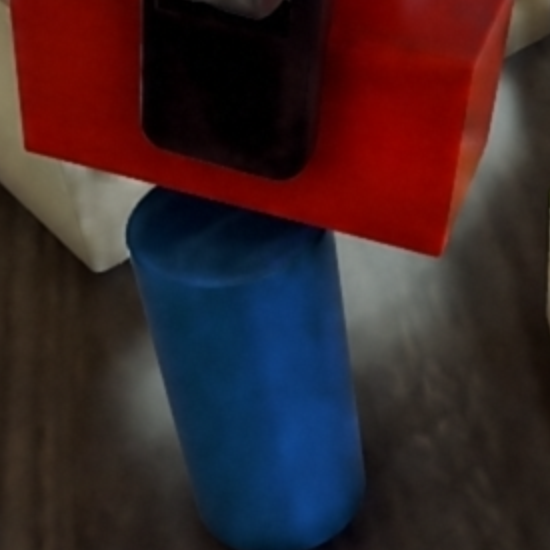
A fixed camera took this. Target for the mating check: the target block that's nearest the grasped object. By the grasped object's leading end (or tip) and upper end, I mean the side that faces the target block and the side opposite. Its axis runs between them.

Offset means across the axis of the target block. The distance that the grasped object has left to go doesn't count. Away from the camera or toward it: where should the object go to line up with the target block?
Toward it

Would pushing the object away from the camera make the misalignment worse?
Yes

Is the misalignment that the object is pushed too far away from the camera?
Yes

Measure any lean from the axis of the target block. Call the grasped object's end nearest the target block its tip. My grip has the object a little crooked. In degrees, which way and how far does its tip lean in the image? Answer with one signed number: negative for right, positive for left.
10°

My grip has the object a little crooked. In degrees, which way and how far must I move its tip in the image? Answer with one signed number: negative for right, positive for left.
-10°

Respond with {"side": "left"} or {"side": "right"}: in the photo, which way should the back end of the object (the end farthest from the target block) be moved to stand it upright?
{"side": "left"}

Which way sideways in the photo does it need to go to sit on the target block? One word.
left

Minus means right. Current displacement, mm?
-6 mm
